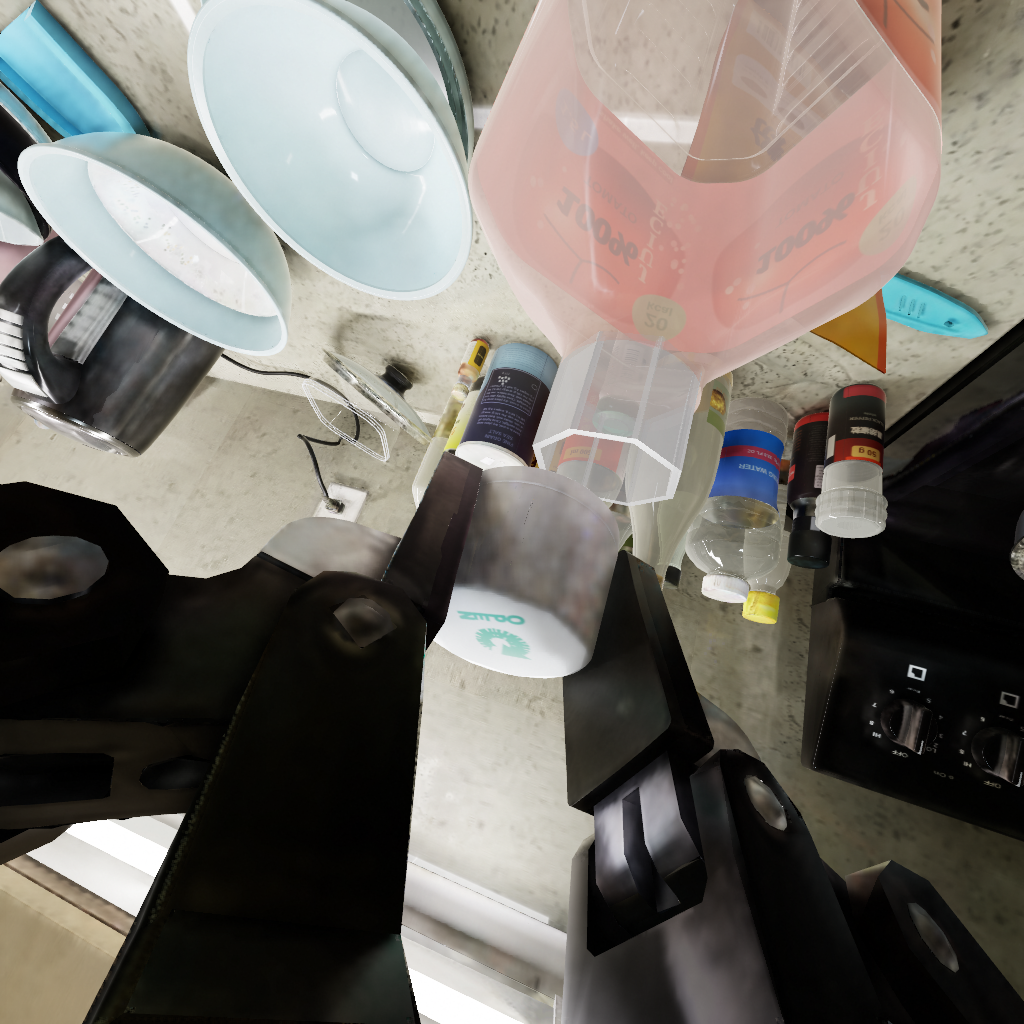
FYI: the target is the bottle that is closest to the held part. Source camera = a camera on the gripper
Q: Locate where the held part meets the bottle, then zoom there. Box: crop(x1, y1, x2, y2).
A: crop(350, 300, 740, 690)
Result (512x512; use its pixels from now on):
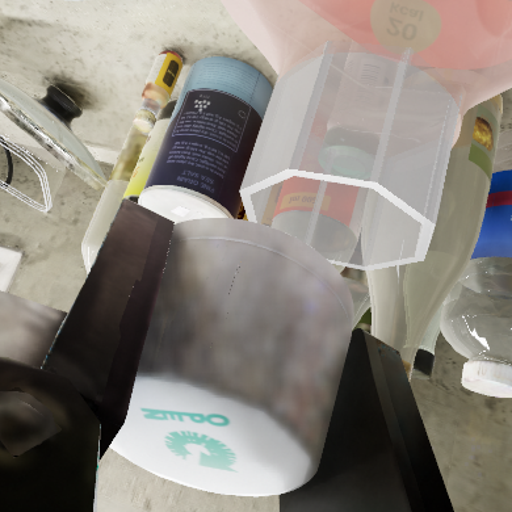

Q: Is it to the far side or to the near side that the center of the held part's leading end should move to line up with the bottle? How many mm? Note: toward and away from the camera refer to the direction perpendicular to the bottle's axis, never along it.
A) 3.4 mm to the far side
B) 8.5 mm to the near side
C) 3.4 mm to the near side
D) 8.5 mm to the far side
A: B

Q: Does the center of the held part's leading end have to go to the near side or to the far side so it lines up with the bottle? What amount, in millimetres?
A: Near side, 8.5 mm

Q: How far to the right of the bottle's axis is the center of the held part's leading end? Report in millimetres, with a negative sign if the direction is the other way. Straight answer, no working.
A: -9.6

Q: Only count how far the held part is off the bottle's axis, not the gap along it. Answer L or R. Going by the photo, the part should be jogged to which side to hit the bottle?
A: R

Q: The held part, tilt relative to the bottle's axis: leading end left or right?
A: Left

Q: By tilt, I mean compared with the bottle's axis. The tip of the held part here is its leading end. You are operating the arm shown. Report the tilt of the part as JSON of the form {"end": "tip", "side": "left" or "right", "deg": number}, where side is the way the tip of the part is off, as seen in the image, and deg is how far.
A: {"end": "tip", "side": "left", "deg": 2}

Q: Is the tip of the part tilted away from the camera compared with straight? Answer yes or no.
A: yes

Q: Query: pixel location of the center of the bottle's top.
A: [332, 225]

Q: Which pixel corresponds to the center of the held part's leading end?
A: [239, 300]

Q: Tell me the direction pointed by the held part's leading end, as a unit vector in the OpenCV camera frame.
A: [0.25, -0.73, 0.64]

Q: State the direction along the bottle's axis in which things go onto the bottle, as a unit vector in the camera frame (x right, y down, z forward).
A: [0.30, -0.90, 0.32]

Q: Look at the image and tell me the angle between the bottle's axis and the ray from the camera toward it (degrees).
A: 63°

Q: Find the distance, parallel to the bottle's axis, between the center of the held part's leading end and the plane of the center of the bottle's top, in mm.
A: 11.4 mm

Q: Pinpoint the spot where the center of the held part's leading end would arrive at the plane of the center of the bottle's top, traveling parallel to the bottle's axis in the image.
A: [260, 232]

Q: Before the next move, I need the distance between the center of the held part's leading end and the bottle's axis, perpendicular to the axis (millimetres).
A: 12.8 mm

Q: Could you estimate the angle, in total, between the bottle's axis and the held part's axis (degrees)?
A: 21°
